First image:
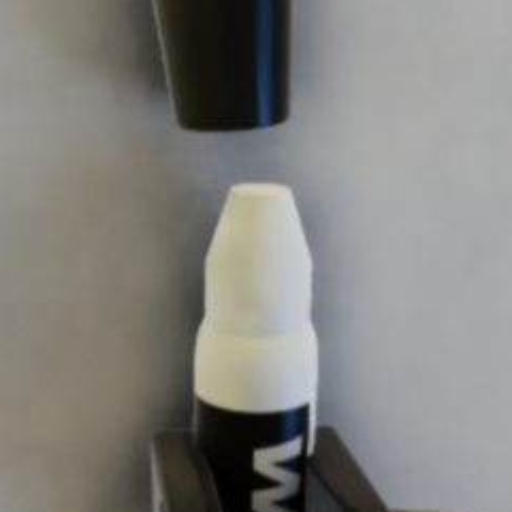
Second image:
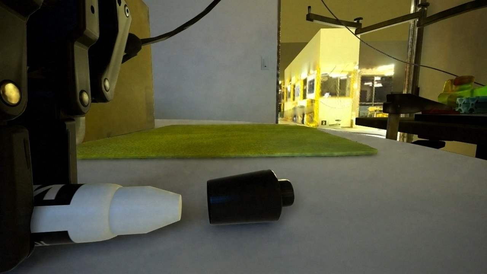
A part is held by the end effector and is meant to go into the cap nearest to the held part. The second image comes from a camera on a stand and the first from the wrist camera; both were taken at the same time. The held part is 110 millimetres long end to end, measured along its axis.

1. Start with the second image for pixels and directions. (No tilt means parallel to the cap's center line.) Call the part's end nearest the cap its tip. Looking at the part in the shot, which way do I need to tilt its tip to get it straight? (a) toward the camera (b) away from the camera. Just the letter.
b

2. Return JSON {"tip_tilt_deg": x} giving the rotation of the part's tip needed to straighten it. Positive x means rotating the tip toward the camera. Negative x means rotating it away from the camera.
{"tip_tilt_deg": -4}

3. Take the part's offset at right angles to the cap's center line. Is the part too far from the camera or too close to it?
Too close to the camera, by 2.9 mm.

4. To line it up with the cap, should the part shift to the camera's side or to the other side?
the other side

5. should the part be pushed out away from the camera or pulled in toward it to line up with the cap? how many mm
pushed out away from the camera, 2.9 mm

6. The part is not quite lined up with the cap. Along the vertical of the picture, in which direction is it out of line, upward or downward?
Downward

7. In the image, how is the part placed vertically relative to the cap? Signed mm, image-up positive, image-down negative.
-0.6 mm

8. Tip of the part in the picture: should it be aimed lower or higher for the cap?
higher
